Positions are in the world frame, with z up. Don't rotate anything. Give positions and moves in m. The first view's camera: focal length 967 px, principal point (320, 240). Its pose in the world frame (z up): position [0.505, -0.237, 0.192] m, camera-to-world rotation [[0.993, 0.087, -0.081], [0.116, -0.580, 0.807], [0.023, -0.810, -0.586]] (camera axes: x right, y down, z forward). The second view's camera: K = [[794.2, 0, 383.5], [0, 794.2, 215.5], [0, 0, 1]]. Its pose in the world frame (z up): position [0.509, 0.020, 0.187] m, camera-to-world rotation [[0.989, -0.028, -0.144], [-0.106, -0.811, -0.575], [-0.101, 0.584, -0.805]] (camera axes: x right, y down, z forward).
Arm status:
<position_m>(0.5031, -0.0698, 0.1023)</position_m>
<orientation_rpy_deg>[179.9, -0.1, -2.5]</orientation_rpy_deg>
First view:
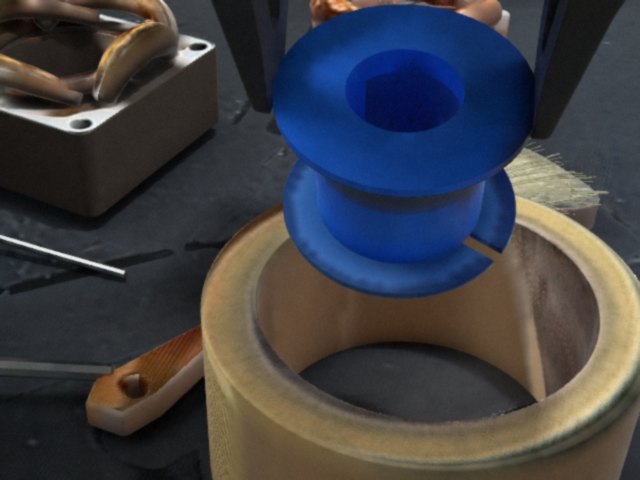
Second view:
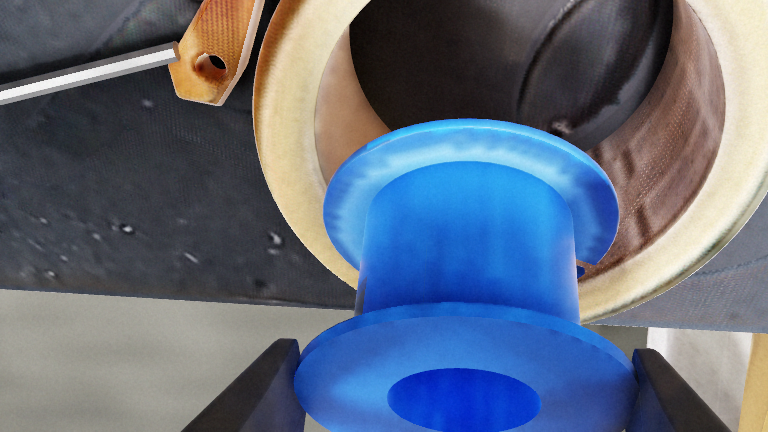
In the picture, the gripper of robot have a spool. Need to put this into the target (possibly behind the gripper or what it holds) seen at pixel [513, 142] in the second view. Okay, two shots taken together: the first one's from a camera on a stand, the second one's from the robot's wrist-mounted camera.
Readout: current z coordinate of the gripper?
0.1023

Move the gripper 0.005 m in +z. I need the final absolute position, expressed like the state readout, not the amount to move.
(0.5031, -0.0698, 0.1073)

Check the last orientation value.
[179.9, -0.1, -2.5]

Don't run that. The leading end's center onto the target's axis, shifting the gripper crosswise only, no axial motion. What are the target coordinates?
(0.5116, -0.0694, 0.1023)
